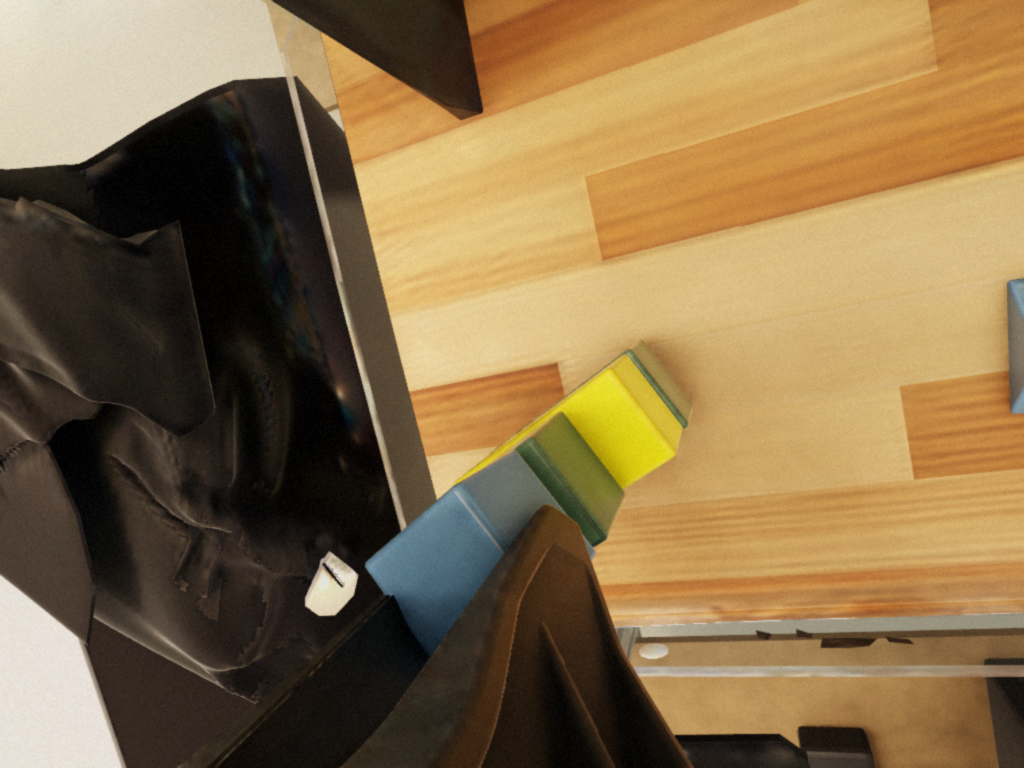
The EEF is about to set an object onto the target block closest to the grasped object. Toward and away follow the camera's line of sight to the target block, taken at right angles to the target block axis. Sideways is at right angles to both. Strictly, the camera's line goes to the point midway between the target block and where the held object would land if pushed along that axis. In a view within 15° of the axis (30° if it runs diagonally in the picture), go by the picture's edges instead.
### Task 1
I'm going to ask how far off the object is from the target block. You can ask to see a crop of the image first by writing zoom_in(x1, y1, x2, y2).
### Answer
zoom_in(360, 370, 630, 640)
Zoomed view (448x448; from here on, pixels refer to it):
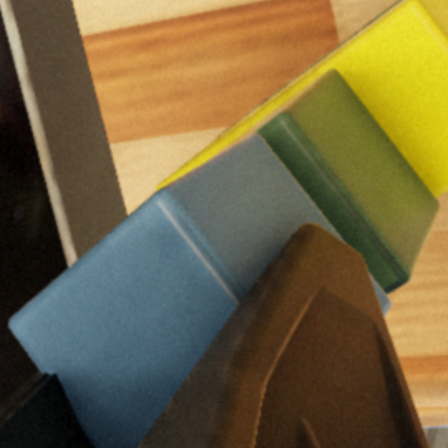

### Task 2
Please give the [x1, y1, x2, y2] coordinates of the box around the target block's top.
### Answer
[136, 110, 413, 379]

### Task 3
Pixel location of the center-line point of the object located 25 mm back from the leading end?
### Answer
(169, 348)

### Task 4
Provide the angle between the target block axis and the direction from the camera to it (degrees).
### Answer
30 degrees

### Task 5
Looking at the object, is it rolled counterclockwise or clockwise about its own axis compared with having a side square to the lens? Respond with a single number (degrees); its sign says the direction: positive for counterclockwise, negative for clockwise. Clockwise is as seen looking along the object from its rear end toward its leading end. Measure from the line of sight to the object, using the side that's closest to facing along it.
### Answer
-4

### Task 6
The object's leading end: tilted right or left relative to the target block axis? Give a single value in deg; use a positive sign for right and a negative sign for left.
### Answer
5

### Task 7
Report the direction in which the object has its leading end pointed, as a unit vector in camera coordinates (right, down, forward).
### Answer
[0.38, -0.13, 0.91]

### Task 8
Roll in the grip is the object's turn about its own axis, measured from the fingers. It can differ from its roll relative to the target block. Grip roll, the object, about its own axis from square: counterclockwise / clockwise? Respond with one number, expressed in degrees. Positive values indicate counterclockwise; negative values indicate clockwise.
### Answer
13

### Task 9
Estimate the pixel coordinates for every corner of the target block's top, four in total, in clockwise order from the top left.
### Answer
(136, 218), (282, 110), (413, 282), (256, 379)

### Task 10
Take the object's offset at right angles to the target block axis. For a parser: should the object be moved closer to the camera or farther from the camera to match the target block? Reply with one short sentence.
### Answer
It should be moved closer to the camera.

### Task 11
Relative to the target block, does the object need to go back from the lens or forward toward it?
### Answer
Forward toward the lens, 2 mm.

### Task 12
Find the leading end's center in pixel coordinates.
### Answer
(251, 272)

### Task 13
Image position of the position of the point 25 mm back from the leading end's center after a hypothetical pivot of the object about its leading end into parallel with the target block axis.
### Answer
(181, 362)

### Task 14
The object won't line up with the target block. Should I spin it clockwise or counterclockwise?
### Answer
Spin it 4° clockwise.

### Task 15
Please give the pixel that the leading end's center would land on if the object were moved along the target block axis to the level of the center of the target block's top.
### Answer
(261, 260)

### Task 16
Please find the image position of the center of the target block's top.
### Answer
(269, 249)
